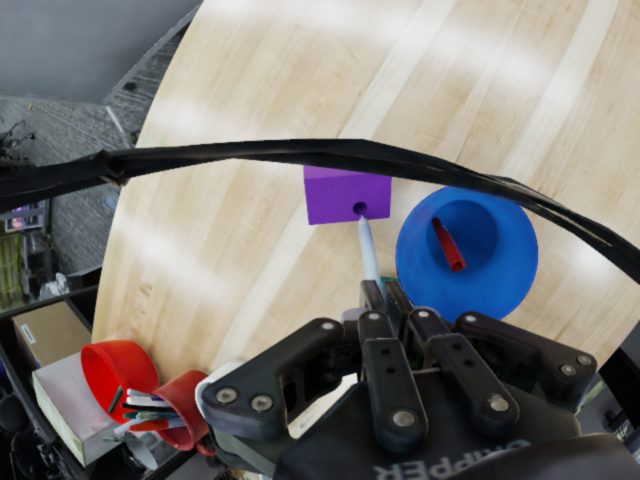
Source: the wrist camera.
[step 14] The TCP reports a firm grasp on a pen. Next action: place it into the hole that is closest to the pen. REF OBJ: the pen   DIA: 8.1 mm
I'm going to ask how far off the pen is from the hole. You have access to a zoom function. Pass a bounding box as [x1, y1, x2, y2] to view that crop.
[310, 180, 410, 280]
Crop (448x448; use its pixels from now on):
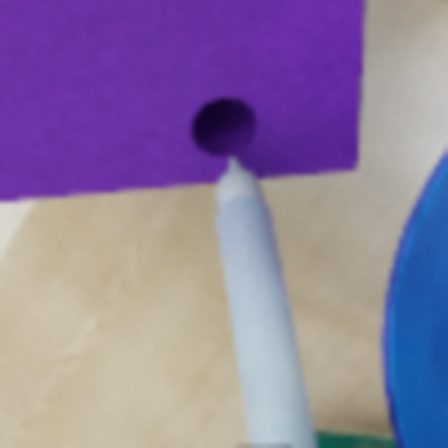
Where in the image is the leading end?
(233, 157)
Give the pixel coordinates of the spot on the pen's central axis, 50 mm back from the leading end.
(276, 401)
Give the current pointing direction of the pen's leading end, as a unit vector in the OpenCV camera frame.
[-0.01, -0.67, 0.74]
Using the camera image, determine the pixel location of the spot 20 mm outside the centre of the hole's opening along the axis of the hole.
(246, 201)
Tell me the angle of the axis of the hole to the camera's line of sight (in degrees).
32 degrees
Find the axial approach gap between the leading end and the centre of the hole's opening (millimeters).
1 mm
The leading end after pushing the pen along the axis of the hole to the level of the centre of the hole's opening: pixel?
(231, 153)
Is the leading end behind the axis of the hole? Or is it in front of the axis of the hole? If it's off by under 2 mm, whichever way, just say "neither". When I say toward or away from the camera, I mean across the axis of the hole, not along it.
Behind
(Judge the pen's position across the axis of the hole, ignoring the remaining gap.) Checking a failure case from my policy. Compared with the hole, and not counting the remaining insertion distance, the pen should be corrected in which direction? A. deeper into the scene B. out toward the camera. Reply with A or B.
B
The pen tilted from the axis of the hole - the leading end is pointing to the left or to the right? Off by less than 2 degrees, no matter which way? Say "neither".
Right
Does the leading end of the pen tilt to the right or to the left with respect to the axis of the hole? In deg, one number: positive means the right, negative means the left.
4
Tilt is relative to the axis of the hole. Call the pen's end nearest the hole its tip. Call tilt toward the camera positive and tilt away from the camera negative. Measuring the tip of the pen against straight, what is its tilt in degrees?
+5°
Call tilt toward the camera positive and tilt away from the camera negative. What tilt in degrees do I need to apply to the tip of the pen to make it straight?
-5°
